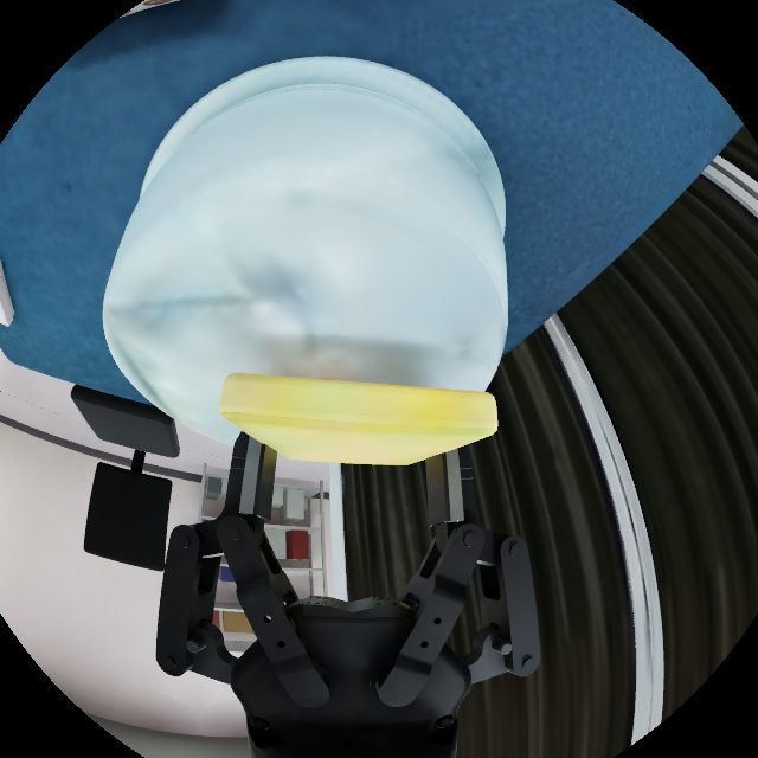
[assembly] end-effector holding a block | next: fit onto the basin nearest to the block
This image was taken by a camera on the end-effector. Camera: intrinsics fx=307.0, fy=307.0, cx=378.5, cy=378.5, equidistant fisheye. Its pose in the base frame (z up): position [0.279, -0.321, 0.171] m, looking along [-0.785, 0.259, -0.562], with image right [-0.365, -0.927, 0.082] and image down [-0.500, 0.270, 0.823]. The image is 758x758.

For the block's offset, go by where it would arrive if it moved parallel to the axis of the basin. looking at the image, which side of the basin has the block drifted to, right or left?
right

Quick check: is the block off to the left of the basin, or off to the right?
It's off to the right.

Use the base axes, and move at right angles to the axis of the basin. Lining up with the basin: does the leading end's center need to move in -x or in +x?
+x

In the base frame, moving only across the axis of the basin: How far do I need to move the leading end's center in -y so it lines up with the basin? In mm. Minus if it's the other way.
-22.8

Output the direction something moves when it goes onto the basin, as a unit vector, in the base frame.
[0.00, 0.00, -1.00]

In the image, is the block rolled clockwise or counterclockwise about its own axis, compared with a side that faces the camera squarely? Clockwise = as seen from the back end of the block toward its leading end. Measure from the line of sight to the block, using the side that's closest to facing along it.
Clockwise

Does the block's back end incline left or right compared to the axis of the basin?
Left

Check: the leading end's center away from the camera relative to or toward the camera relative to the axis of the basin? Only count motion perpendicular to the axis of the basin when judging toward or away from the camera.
Toward

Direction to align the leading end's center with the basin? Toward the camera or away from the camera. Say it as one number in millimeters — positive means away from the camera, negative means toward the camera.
5.7

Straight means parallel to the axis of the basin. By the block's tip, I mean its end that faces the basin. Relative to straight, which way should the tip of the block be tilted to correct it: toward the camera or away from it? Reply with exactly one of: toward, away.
away

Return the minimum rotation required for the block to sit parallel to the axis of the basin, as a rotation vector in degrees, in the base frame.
[11, 11, 0]
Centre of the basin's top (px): (299, 391)
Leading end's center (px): (355, 423)
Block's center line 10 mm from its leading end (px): (354, 448)
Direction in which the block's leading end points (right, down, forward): [0.02, -0.94, 0.35]
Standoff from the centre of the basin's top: 18.1 mm
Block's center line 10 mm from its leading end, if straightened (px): (356, 447)
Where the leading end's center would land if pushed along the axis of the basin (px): (353, 385)
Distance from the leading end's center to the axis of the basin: 23.8 mm
